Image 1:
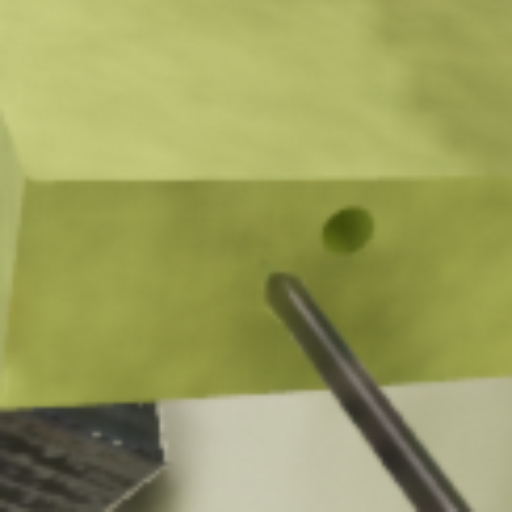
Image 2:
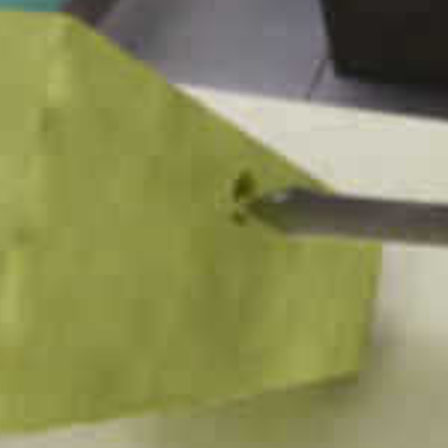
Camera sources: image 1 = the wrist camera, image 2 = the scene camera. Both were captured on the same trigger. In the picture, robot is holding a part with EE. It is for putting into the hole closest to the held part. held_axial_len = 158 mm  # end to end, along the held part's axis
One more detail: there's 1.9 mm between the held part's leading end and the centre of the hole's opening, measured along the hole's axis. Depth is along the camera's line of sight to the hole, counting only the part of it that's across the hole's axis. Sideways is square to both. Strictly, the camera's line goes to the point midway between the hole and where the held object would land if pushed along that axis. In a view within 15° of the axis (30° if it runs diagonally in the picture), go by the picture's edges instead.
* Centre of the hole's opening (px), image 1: (348, 231)
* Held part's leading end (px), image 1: (259, 258)
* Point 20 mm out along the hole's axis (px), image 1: (425, 348)
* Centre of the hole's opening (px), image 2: (243, 198)
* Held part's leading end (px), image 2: (218, 203)
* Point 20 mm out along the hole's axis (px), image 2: (437, 225)
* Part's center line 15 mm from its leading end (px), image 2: (385, 220)
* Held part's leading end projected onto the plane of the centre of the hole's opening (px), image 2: (199, 200)
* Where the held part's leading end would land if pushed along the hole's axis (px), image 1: (253, 248)
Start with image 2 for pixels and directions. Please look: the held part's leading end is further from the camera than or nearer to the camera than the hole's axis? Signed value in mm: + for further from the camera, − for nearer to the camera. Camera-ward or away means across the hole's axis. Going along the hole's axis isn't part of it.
-10
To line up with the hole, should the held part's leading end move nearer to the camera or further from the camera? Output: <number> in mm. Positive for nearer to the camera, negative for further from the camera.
-10
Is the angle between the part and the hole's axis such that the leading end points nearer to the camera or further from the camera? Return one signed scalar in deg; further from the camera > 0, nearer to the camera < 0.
-3
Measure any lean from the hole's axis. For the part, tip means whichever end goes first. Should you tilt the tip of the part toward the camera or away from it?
away
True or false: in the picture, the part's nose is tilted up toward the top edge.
False
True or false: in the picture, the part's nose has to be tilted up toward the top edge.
True
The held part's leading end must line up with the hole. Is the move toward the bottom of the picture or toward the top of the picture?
Up
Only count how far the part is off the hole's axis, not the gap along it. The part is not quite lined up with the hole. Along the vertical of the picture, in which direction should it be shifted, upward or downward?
Upward
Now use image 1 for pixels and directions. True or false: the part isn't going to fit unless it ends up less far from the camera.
False
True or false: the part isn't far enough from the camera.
True
